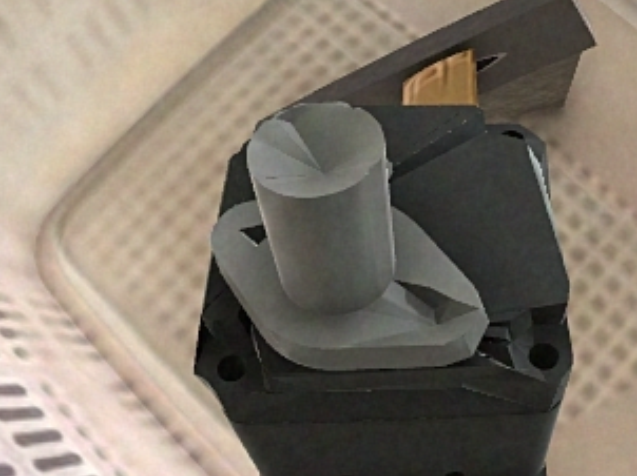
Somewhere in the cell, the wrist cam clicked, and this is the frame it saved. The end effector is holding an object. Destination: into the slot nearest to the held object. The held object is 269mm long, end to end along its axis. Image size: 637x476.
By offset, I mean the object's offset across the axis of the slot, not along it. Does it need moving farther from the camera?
Yes.

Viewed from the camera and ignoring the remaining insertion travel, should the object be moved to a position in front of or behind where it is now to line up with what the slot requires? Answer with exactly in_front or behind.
behind

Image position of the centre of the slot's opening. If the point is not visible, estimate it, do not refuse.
(461, 72)

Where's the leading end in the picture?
(438, 65)

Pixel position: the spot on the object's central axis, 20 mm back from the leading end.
(438, 95)

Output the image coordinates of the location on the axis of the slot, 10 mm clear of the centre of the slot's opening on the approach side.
(461, 88)

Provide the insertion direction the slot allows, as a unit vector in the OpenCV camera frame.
[-0.02, -0.80, 0.61]

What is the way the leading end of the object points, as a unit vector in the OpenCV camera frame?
[-0.03, -0.77, 0.64]

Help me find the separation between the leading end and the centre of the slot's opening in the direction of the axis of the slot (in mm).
3 mm

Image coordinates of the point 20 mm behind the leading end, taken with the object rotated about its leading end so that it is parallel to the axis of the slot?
(437, 97)

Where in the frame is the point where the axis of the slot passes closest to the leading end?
(461, 77)

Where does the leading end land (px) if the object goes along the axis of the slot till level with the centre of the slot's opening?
(438, 61)
